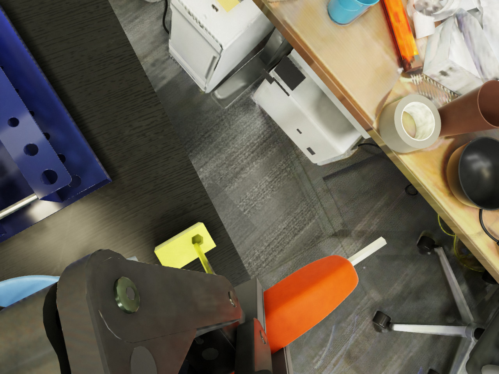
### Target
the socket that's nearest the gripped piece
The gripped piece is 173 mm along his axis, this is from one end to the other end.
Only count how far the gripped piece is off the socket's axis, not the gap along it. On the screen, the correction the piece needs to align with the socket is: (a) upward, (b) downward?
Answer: (a) upward
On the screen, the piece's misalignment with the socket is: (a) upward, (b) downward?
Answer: (b) downward
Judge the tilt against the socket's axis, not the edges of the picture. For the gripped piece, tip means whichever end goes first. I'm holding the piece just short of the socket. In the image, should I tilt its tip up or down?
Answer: Down
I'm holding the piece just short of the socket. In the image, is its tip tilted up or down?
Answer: Up
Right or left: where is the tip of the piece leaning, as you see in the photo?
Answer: left
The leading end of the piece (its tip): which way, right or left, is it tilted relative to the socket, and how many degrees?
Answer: Left, 4°
